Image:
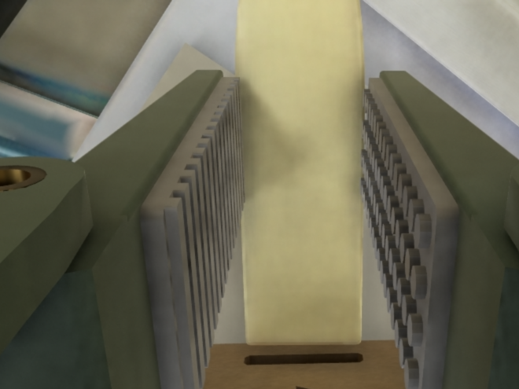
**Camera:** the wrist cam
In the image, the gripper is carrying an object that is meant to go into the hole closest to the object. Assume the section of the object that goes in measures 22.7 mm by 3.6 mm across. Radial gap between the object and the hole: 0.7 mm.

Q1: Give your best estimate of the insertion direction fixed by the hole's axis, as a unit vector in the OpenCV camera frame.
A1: [0.02, 0.95, 0.31]
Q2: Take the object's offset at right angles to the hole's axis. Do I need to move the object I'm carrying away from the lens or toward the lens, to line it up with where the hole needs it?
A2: I need to move it away from the lens.
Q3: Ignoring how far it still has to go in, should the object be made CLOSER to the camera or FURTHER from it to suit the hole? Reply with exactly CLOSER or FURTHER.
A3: FURTHER
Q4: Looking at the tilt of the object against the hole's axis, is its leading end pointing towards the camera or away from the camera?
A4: towards
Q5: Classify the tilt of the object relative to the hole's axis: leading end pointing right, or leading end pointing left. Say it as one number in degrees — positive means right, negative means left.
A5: -1
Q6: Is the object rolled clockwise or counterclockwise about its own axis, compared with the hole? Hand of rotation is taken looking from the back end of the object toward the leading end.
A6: counterclockwise
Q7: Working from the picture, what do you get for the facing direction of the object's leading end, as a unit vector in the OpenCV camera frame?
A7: [0.00, 0.97, 0.25]
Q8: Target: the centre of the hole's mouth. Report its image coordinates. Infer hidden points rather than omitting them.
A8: (303, 358)
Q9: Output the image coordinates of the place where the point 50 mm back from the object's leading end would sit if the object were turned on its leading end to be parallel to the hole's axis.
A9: (295, 76)
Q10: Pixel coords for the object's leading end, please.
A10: (303, 343)
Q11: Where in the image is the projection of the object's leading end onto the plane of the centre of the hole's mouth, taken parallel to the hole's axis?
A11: (304, 365)
